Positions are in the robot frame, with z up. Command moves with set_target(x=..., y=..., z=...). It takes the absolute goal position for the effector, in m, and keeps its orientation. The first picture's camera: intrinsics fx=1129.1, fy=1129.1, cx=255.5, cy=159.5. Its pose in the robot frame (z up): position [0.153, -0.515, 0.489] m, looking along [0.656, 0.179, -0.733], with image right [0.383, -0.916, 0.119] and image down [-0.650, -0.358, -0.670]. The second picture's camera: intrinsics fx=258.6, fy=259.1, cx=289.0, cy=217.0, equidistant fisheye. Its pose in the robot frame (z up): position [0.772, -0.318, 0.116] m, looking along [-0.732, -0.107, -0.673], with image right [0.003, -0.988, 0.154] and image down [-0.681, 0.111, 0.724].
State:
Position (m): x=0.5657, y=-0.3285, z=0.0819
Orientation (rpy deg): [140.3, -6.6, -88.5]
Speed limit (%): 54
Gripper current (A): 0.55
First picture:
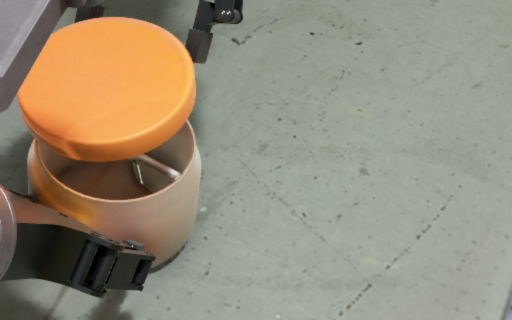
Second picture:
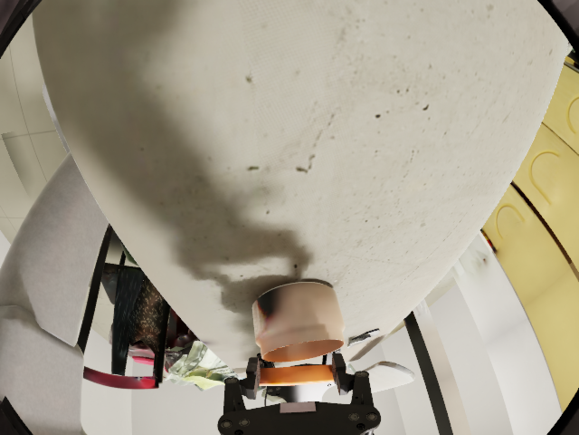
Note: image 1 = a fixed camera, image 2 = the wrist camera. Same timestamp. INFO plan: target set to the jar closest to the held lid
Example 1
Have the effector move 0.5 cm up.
set_target(x=0.5657, y=-0.3285, z=0.0869)
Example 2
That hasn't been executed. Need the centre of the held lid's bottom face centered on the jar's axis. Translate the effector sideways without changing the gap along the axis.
set_target(x=0.5541, y=-0.3396, z=0.0819)
